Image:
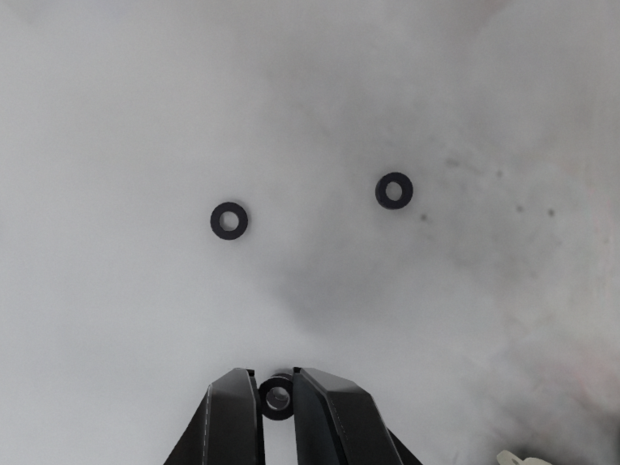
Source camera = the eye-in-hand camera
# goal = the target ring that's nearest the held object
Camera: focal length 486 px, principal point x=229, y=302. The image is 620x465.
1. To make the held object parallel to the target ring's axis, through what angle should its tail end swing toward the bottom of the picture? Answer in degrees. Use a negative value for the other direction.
7
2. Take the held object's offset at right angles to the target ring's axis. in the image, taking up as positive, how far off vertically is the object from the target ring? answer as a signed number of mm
+3 mm
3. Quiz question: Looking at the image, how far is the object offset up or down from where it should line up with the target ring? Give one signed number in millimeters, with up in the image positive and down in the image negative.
+3 mm
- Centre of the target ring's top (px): x=283, y=391
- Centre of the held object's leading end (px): x=277, y=397
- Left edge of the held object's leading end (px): x=255, y=397
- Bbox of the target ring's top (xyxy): [265, 373, 301, 409]
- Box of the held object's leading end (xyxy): [255, 376, 298, 419]
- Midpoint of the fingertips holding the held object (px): x=277, y=377
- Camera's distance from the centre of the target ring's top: 12.9 cm
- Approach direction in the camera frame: [-0.07, -0.07, 0.99]
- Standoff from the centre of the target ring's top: 18 mm
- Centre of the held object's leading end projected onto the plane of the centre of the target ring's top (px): x=265, y=379
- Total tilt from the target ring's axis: 9°
